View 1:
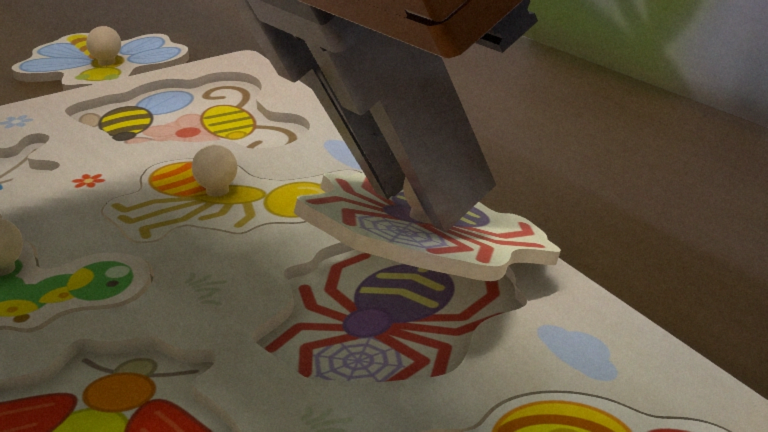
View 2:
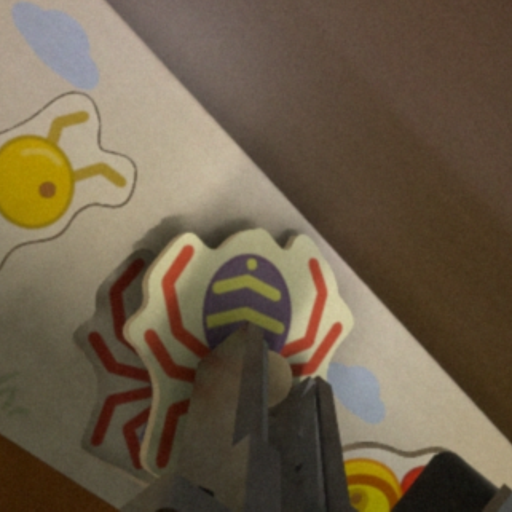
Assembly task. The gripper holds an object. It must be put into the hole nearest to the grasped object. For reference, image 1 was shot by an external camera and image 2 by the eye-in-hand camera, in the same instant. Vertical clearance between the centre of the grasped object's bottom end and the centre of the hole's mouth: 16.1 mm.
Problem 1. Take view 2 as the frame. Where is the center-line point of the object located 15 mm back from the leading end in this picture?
[276, 360]

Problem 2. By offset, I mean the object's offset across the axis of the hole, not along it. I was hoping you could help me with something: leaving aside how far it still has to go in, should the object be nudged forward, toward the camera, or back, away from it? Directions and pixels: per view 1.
forward

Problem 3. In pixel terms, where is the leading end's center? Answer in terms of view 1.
[427, 230]

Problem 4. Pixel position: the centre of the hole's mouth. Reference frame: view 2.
[194, 365]

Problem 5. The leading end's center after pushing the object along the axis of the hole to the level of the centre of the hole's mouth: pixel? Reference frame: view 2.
[224, 335]

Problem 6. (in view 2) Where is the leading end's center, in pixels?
[242, 357]

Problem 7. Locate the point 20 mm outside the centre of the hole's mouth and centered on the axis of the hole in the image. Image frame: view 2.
[215, 396]

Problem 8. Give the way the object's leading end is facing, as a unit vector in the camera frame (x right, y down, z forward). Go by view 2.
[-0.54, 0.12, 0.83]

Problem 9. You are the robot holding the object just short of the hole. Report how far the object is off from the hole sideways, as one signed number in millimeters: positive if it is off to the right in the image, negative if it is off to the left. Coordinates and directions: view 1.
+9.0 mm

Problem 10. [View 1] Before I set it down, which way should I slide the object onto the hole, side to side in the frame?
Left

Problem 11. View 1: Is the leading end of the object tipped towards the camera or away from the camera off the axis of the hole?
Towards

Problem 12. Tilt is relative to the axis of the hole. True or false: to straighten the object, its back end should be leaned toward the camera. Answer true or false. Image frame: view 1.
true

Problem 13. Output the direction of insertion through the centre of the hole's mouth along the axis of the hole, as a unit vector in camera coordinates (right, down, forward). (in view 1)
[0.05, 0.88, 0.47]

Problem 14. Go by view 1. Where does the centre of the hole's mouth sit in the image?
[391, 302]

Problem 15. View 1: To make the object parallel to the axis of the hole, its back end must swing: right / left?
Left

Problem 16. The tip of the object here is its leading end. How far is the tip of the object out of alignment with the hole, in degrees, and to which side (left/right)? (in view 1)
17 degrees, left

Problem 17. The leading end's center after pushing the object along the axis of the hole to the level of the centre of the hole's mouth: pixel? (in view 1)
[429, 290]

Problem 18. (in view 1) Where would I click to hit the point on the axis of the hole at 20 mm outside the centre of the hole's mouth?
[387, 227]

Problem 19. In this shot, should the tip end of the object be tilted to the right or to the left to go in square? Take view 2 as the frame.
It should be tilted to the right.
